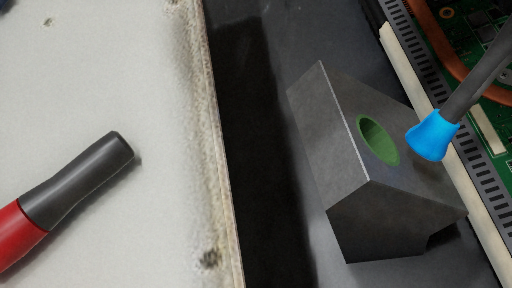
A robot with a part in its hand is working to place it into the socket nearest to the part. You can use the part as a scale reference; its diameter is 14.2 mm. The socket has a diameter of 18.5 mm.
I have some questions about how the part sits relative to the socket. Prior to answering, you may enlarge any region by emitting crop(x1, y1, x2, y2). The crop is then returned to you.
crop(262, 0, 512, 250)
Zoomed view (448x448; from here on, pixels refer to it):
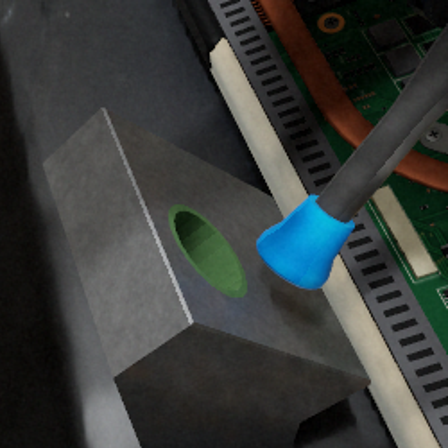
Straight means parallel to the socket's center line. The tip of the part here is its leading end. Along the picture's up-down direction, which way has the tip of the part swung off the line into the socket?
Downward
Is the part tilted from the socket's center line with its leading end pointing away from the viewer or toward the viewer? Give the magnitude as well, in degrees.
1.0° away
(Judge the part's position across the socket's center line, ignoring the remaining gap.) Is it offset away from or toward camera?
Away
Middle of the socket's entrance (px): (208, 250)
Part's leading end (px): (285, 266)
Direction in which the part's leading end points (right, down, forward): [-0.44, 0.75, 0.50]
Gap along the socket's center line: 8.3 mm
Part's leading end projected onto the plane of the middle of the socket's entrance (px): (250, 290)
